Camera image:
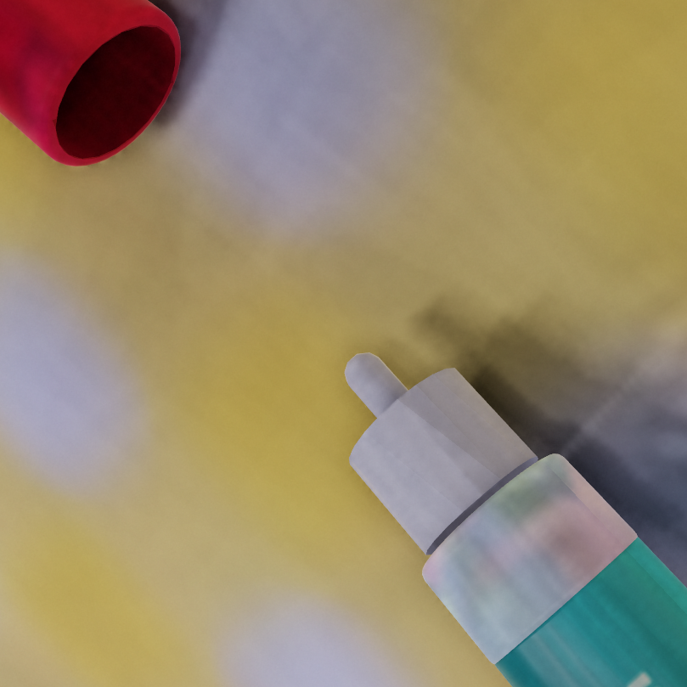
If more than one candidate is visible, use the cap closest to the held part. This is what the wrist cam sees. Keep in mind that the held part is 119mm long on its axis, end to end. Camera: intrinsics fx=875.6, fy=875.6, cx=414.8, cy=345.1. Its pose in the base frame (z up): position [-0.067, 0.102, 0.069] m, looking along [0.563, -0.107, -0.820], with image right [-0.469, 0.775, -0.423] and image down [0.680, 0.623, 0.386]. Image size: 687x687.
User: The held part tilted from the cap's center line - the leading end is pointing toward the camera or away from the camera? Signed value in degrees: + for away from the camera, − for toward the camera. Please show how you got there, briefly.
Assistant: If it were straight, the held part would be seen about 81° from end-on
It's seen about 71° from end-on
Its tail end leans 81 - 71 = 10° toward the camera, so its leading end points away from the camera
Answer: 10
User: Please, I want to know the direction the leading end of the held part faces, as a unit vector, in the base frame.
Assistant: [-0.01, -0.97, -0.24]
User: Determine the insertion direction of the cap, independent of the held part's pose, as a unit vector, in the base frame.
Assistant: [0.00, -1.00, 0.00]
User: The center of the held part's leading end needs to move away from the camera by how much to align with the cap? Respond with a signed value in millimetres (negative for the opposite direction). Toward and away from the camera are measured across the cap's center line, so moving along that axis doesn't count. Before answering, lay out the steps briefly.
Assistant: Leading end at x=352, y=358, cap at x=117, y=94
Gap along the axis ≈ 30.6 mm
Pushed straight in, it lands at x=100, y=152
Its miss has a component of 24.2 px away from the camera
Scale that way ≈ 5.9 px/mm
Offset = 24.2 / 5.9 = 4.1 mm
Answer: -4.1
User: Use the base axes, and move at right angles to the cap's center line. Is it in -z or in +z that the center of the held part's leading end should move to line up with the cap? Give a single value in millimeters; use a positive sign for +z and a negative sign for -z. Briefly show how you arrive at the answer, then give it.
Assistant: Move down in the image ≈ -5.1 mm, along [0.81, 0.00, 0.59]
Move away from the camera ≈ -4.1 mm, along [0.59, 0.00, -0.81]
z: -5.1 × 0.59 + -4.1 × -0.81 = 0.3 mm
Answer: 0.3
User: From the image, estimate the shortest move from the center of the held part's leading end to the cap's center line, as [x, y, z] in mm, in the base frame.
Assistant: [-6.6, 0.0, 0.3]
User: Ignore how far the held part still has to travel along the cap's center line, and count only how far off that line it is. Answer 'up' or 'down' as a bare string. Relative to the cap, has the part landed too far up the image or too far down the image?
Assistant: down
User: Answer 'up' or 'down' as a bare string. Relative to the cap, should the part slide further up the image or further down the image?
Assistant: up
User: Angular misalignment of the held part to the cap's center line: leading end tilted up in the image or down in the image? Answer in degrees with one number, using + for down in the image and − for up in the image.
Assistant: -9
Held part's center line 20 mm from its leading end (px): x=503, y=529
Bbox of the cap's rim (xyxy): [56, 25, 173, 157]
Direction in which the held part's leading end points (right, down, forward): [-0.65, -0.70, 0.30]
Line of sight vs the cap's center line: 60°
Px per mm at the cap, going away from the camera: 6.2
